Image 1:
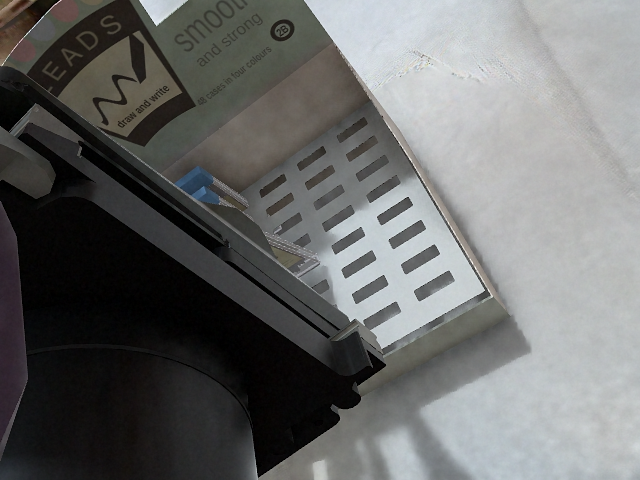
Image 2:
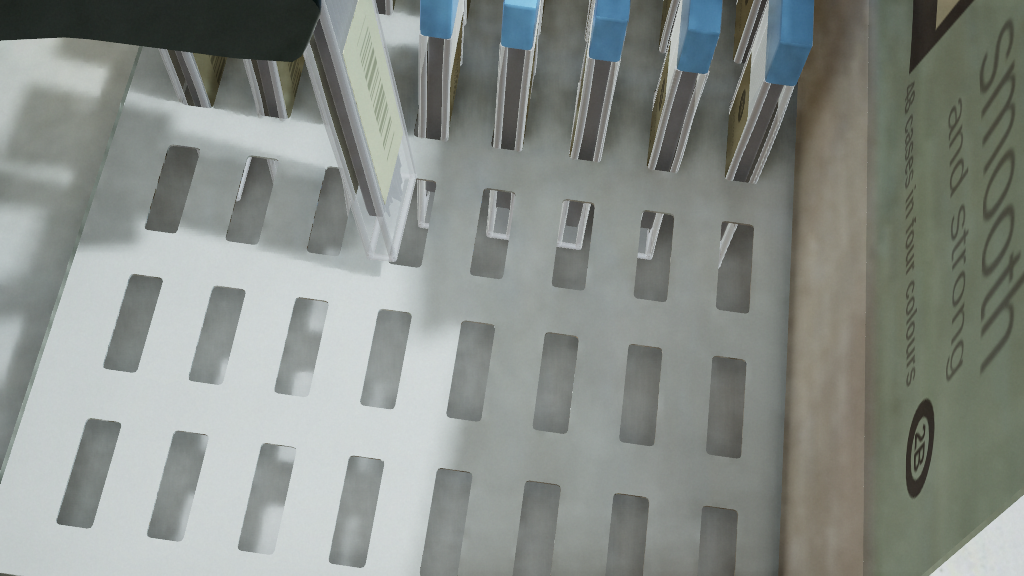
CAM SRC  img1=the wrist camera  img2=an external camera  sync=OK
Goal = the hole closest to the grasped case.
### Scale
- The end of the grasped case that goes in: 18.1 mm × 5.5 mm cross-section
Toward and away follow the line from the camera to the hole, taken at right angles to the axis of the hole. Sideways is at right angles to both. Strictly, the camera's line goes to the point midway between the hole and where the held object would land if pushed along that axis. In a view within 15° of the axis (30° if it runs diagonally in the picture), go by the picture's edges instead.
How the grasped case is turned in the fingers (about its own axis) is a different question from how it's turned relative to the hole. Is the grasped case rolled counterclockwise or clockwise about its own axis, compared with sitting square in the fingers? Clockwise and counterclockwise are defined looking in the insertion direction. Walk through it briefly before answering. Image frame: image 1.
Across its leading end, its midline runs from [289, 276] to [319, 257]
Square in the fingers, that would run from [290, 278] to [318, 256]
So it's rolled about 7° clockwise
=> Clockwise
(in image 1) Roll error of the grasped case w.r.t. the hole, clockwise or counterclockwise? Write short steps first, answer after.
Across its leading end, its midline runs from [289, 276] to [319, 257]
Matched to the hole, that would run from [290, 277] to [319, 257]
So it's rolled about 2° clockwise
=> Clockwise
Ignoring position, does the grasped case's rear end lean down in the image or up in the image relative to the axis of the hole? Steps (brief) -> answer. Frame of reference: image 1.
Leading end at [304, 267]
20 mm back along its center line: [281, 259]
If it were straight, that would be at [281, 253]
The difference has a component of 5.1 px down in the image
At about 2.25 px/mm, that's 5.1 / 2.25 = 2.3 mm
Its rear end leans asin(2.3 / 20) = 7° that way, so its leading end points up in the image
=> Down
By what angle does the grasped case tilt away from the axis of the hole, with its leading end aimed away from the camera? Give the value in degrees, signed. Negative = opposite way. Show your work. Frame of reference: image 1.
If it were straight, the grasped case would be seen about 37° from end-on
It's seen about 33° from end-on
Its rear end leans 37 - 33 = 4° toward the camera, so its leading end points away from the camera
=> +4
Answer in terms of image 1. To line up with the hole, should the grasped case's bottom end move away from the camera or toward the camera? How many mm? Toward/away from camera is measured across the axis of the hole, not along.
Away, 3.8 mm
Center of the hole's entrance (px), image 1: [304, 269]
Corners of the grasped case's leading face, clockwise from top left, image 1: [287, 272], [317, 253], [321, 262], [291, 281]
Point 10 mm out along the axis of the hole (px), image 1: [293, 262]
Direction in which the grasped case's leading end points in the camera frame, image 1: [0.49, 0.23, 0.84]
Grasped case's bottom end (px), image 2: [392, 217]
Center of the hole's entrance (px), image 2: [412, 221]
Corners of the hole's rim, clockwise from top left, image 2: [404, 176], [437, 180], [421, 268], [386, 264]
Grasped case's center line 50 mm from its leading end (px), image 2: [336, 12]
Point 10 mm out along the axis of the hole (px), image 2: [411, 191]
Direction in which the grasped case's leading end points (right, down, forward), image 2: [0.08, 0.51, 0.86]
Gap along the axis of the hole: 5.2 mm
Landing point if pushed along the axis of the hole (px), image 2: [393, 232]
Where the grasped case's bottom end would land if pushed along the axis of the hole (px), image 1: [310, 270]
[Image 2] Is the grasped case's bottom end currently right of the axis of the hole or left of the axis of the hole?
Left
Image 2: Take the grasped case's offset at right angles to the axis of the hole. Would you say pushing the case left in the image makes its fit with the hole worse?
Yes
